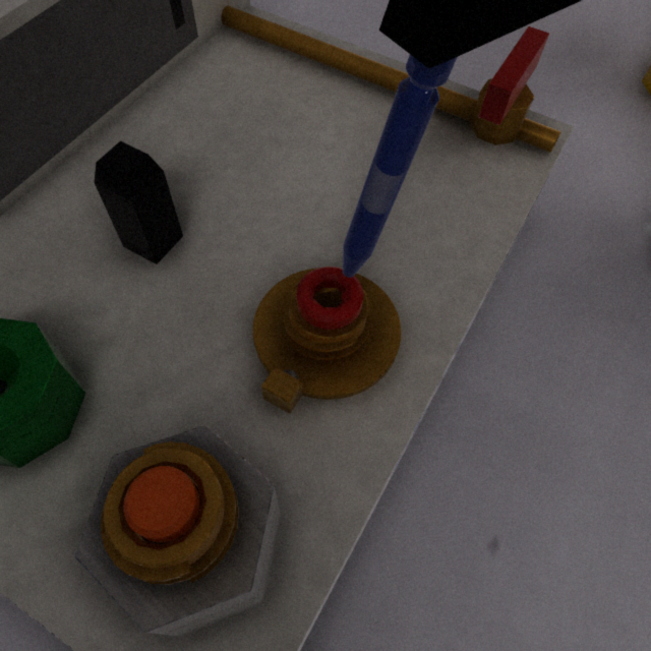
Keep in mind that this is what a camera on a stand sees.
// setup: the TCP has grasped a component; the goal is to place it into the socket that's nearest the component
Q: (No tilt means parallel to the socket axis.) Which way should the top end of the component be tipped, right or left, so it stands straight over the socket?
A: It should be tipped left.

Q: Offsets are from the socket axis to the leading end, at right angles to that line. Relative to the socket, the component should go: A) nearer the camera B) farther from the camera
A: A

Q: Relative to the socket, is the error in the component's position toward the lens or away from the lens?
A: Away from the lens

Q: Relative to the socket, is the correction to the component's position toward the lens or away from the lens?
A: Toward the lens

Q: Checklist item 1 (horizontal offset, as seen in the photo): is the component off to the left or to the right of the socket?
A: Right

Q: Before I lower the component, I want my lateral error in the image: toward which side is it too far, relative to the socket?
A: The right.
